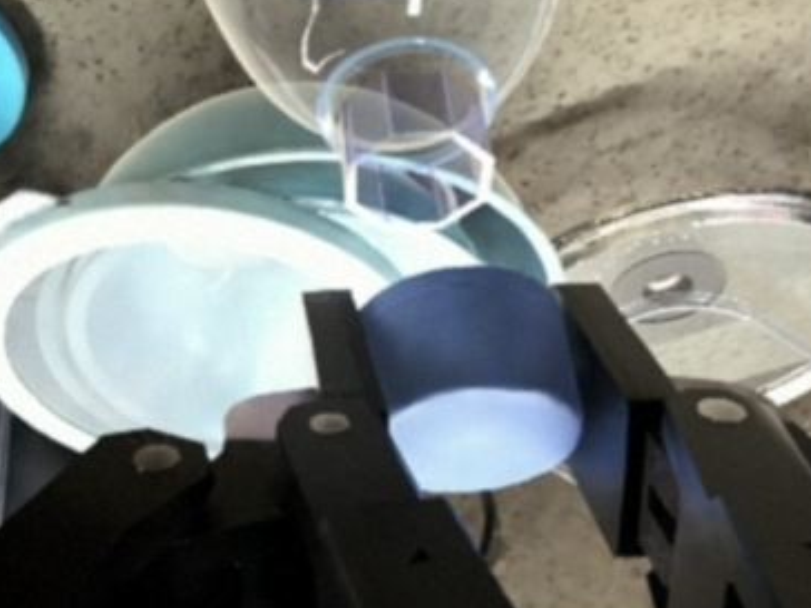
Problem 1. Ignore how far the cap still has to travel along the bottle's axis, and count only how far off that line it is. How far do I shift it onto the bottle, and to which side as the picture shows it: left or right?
1.8 mm to the left
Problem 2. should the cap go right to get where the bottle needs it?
no
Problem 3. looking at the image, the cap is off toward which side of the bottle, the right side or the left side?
the right side
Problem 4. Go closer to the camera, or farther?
Farther.
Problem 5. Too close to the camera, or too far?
Too close.
